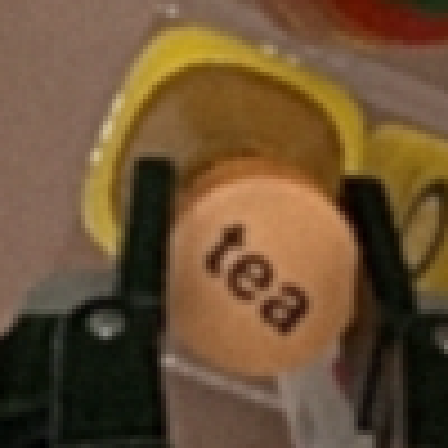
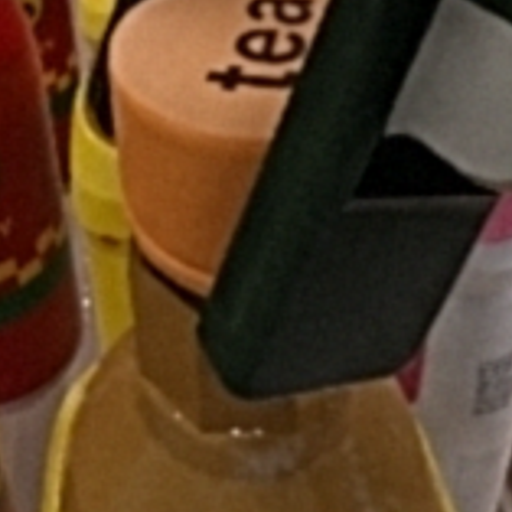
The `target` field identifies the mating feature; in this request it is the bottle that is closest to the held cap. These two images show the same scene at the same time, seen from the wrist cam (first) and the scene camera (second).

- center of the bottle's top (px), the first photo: (243, 220)
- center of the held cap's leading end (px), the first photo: (252, 246)
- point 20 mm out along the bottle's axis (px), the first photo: (252, 247)
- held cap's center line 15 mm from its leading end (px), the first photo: (259, 267)
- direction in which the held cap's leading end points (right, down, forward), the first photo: [-0.09, -0.04, 1.00]
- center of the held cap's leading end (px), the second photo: (261, 194)
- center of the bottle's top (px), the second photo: (238, 233)
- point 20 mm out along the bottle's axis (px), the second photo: (234, 83)
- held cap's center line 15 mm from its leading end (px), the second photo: (260, 85)
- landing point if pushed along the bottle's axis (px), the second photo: (261, 211)
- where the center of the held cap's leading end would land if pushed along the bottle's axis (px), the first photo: (251, 243)
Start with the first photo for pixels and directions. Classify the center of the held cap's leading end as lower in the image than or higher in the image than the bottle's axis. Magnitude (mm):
4 mm lower
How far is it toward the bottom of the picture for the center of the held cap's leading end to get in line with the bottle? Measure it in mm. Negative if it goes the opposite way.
-4
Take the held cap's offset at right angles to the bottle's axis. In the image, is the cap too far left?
No
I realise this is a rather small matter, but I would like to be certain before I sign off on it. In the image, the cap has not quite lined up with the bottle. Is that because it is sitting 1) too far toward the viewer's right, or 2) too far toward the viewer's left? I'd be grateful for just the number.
1
